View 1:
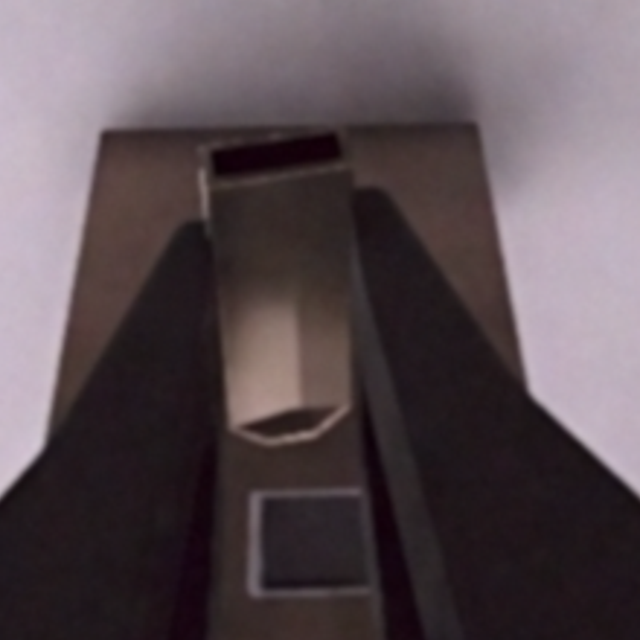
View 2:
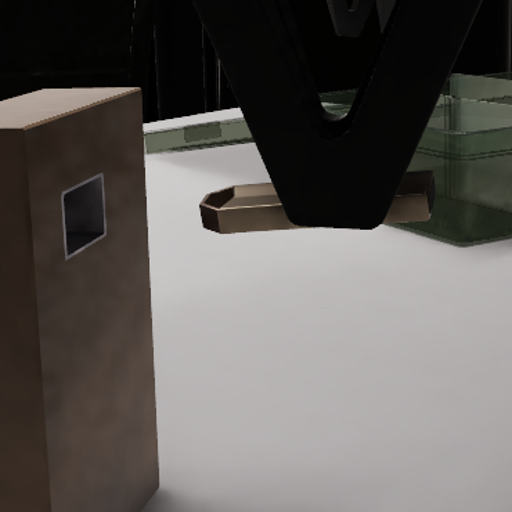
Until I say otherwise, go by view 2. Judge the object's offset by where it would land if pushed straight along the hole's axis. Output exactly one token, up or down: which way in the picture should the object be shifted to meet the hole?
down
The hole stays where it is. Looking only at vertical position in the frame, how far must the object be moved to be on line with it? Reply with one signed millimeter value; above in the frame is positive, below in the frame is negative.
-1.1 mm
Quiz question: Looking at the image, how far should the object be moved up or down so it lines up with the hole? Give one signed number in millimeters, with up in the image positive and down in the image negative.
-1.1 mm
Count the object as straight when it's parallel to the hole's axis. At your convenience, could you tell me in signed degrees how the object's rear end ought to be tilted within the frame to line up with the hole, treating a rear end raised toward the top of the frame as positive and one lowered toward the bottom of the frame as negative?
-5°
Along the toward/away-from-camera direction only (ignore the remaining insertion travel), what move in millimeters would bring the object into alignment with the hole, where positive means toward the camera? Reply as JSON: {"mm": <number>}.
{"mm": 5.3}
